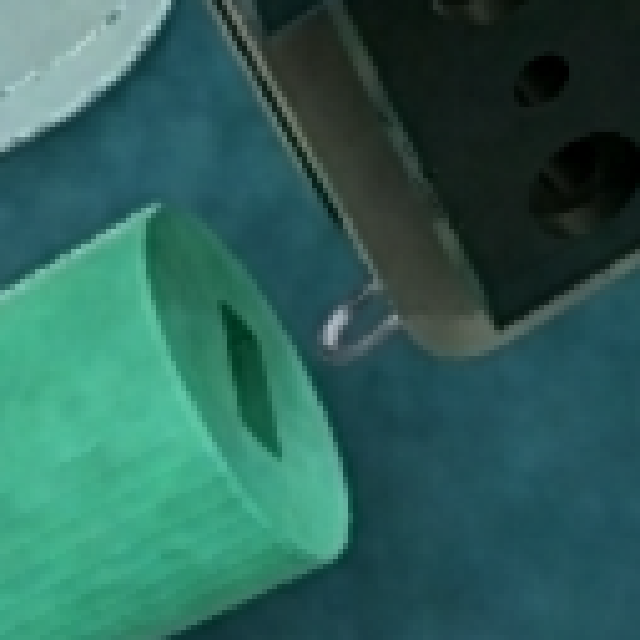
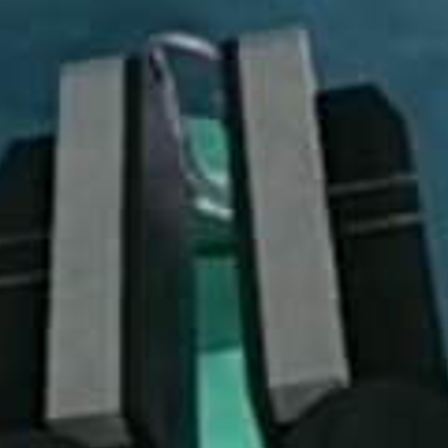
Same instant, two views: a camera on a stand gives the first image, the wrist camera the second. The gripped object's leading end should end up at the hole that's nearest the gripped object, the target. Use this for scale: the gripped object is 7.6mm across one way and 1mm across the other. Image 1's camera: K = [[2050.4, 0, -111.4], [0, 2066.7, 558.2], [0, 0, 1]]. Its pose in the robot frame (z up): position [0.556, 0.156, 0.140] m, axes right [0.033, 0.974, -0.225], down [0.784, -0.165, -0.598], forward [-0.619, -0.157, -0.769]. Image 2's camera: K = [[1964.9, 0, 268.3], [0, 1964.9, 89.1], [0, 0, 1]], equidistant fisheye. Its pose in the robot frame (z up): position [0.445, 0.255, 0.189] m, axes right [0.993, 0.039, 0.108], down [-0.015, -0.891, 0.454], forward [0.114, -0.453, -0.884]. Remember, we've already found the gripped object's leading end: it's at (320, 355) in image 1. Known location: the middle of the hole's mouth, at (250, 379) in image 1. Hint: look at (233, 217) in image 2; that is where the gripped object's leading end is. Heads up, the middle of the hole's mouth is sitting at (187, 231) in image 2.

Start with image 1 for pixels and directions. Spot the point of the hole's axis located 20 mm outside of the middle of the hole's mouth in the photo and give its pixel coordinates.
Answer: (517, 241)
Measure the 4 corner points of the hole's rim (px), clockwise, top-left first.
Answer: (217, 293), (258, 337), (284, 468), (241, 424)
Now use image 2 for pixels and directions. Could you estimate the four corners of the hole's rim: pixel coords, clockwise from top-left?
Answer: (120, 207), (250, 205), (255, 256), (122, 259)
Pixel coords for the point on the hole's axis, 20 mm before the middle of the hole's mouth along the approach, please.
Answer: (198, 102)
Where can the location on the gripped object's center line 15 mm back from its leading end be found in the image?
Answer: (204, 129)
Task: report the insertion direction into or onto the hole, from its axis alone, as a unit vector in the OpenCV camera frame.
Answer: [-0.08, 0.61, 0.79]
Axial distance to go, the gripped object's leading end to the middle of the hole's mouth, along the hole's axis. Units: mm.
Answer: 6.4 mm
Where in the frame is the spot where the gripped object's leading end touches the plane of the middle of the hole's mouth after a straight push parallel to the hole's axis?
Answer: (228, 256)
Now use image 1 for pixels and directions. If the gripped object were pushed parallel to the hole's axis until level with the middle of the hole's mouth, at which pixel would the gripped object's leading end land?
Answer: (237, 398)
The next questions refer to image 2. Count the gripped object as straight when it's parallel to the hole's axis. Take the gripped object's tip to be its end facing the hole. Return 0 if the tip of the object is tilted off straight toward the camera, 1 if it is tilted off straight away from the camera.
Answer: 1
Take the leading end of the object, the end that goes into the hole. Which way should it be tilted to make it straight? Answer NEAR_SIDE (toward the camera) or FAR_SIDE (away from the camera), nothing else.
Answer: NEAR_SIDE
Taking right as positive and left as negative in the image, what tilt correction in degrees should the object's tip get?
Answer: -13°
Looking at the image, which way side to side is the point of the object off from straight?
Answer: Right
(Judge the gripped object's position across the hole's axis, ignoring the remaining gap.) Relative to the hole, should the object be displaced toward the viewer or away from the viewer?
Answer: Away from the viewer
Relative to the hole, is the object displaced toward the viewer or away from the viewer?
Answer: Toward the viewer
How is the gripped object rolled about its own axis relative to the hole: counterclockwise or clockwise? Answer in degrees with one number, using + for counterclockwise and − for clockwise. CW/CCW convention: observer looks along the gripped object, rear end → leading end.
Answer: -21
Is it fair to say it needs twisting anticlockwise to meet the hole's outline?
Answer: Yes
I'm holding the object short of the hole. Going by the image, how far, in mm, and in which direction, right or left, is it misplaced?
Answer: 4.1 mm, right
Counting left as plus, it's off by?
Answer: -4.1 mm
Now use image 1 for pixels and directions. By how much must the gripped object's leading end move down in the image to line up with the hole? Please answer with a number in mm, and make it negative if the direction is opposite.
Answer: -0.7
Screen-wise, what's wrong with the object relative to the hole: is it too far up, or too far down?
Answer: It's too far down on the screen.
